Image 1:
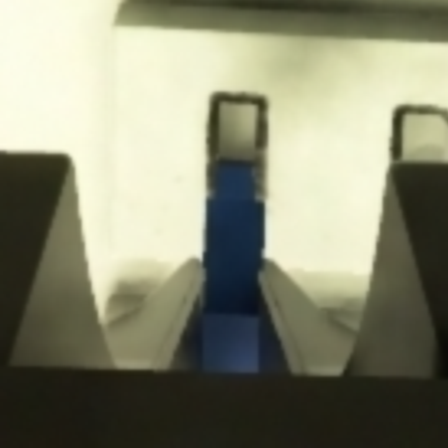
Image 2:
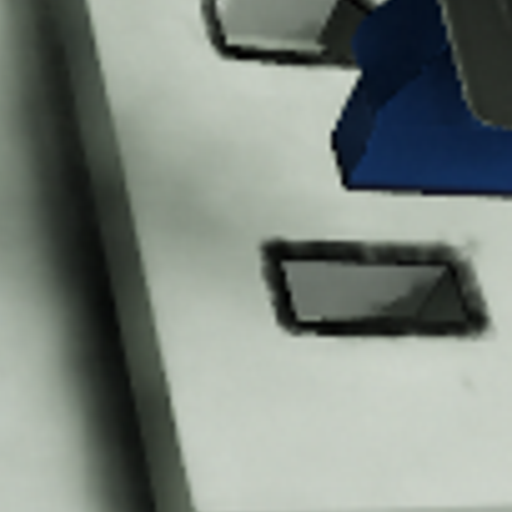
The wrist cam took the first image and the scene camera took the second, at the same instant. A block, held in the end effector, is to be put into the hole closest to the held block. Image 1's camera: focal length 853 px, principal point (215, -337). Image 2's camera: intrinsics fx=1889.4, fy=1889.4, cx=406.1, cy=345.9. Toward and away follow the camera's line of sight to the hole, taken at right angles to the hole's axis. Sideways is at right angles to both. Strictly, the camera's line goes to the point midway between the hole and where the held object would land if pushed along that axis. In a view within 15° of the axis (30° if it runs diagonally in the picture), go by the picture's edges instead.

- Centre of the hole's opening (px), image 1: (236, 149)
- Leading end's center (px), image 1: (233, 210)
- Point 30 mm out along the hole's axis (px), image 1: (231, 276)
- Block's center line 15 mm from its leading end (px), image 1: (231, 281)
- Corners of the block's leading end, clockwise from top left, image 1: (217, 159), (254, 162), (249, 261), (213, 258)
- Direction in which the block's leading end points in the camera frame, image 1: [0.04, -0.09, 1.00]
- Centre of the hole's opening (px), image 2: (377, 289)
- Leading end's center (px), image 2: (427, 169)
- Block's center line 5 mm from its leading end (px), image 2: (447, 133)
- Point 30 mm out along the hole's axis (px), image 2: (498, 92)
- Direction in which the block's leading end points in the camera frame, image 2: [-0.34, 0.57, 0.74]
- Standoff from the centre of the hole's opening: 1.90 cm
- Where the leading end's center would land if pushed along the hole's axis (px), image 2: (355, 289)
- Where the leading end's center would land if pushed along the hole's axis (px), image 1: (236, 137)
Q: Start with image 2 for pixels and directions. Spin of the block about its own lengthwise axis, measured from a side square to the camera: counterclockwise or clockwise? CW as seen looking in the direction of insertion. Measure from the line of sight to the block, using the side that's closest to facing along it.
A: Counterclockwise
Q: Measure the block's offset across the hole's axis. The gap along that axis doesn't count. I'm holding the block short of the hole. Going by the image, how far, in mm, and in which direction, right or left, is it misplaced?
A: 1.9 mm, left
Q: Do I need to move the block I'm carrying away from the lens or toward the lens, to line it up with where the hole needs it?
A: I need to move it away from the lens.
